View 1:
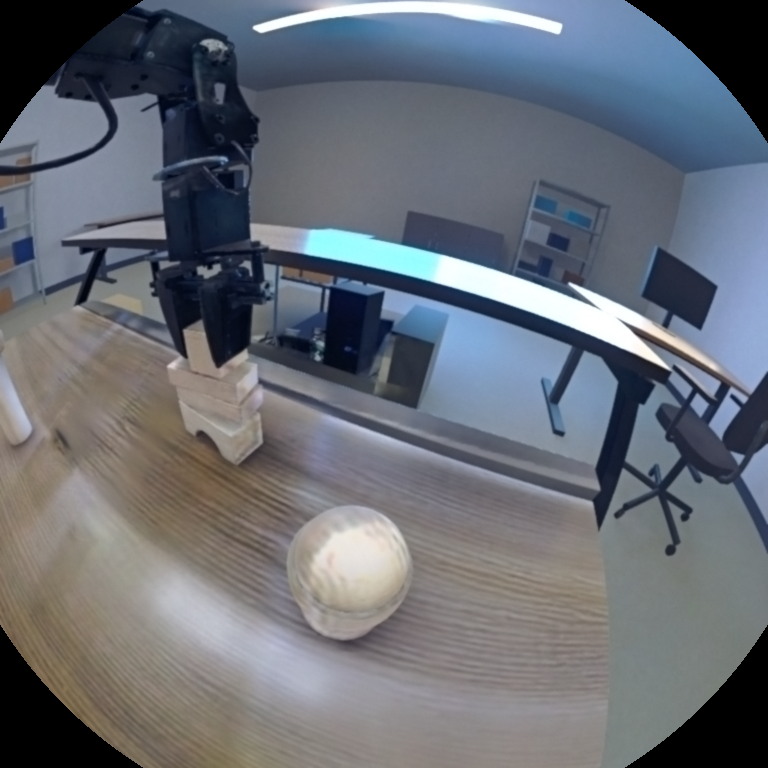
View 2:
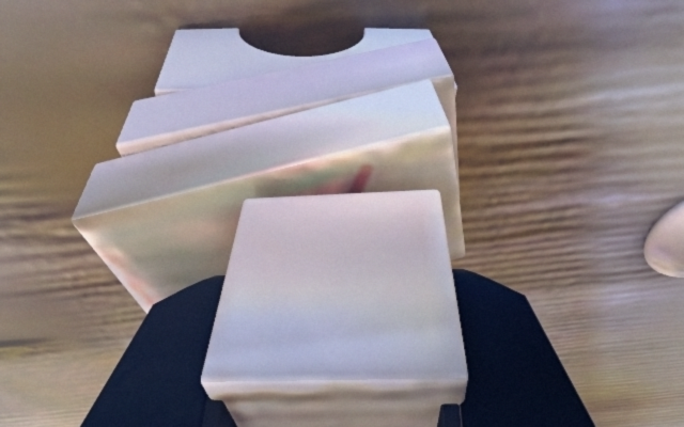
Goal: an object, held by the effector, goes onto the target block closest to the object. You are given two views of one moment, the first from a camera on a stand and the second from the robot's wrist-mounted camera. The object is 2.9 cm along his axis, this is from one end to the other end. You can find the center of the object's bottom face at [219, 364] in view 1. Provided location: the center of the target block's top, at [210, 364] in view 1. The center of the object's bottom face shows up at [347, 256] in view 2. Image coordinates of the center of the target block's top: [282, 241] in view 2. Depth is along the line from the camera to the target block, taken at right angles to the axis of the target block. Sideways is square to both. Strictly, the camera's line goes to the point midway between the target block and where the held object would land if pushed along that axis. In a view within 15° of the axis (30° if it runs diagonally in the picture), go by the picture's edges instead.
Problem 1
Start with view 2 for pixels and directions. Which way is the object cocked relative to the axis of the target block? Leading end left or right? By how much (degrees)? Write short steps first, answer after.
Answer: Leading end at [347, 256]
20 mm back along its center line: [343, 369]
If it were straight, that would be at [360, 365]
The difference has a component of 16.9 px left
At about 7.47 px/mm, that's 16.9 / 7.47 = 2.3 mm
Its rear end leans asin(2.3 / 20) = 7° that way, so its leading end points right
So: Right, 7°
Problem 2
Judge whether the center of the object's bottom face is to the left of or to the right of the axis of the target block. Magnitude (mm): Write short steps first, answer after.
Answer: Leading end at [347, 256], target block at [282, 241]
Gap along the axis ≈ 4.1 mm
Pushed straight on, it lands at [345, 238]
Its miss has a component of 62.9 px right
Scale that way ≈ 6.02 px/mm
Offset = 62.9 / 6.02 = 10.4 mm
So: Right, 10.4 mm
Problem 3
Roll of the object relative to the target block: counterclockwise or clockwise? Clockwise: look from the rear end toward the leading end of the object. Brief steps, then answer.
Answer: Across its leading end, its midline runs from [260, 259] to [436, 252]
Matched to the target block, that would run from [263, 267] to [436, 244]
So it's rolled about 8° clockwise
So: Clockwise
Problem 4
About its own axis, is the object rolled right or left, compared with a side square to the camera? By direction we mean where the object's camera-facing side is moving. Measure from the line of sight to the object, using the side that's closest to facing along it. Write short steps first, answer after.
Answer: Across its leading end, its midline runs from [260, 259] to [436, 252]
Square to the camera, that would run from [259, 253] to [436, 259]
So it's rolled about 6° left
So: Left
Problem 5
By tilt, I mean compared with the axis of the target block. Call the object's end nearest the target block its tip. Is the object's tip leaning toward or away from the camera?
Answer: It's leaning toward the camera.
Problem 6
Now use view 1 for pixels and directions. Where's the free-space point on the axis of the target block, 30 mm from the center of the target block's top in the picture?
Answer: [206, 323]
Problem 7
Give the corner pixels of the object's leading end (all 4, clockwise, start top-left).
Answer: [191, 370], [218, 351], [248, 358], [221, 379]
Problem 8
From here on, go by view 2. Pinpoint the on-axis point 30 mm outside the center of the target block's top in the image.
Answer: [281, 413]
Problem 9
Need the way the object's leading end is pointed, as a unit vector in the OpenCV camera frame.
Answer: [0.03, -0.70, 0.71]
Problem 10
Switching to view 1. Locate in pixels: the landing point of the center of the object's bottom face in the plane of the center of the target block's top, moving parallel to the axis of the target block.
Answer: [220, 369]
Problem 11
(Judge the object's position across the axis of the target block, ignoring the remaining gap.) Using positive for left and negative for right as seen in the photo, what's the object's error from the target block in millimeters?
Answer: -6.4 mm
